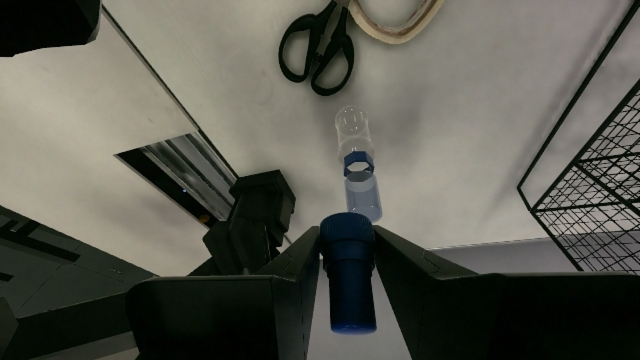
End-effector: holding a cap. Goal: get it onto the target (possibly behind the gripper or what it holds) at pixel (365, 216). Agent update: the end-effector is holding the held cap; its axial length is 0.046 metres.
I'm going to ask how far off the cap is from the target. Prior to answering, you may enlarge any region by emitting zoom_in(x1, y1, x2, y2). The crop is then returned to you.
zoom_in(230, 130, 460, 360)
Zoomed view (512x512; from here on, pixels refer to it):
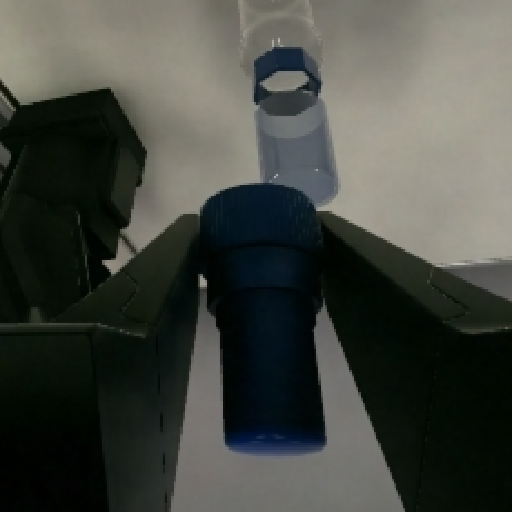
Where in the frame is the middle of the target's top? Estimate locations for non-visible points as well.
[300, 191]
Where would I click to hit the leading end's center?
[257, 215]
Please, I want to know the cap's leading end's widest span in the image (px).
117 px
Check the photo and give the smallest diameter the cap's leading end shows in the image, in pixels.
62 px
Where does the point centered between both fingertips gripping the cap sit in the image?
[246, 233]
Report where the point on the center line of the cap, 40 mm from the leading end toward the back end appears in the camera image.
[272, 413]
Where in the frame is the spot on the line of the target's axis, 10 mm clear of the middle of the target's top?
[305, 224]
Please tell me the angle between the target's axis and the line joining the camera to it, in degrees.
56°
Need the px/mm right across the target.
3.8
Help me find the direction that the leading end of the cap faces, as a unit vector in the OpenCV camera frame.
[0.02, -0.72, 0.70]
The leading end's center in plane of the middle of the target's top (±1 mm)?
no
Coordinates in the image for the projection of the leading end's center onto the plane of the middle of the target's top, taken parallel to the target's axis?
[254, 176]
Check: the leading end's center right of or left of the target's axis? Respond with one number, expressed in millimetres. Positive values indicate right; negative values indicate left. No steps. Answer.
-11.5
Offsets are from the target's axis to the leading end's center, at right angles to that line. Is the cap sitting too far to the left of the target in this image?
Yes
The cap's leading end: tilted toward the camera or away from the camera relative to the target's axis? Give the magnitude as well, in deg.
toward, 1°
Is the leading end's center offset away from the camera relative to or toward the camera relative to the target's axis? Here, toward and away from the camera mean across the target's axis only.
toward
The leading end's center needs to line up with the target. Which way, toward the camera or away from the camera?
away
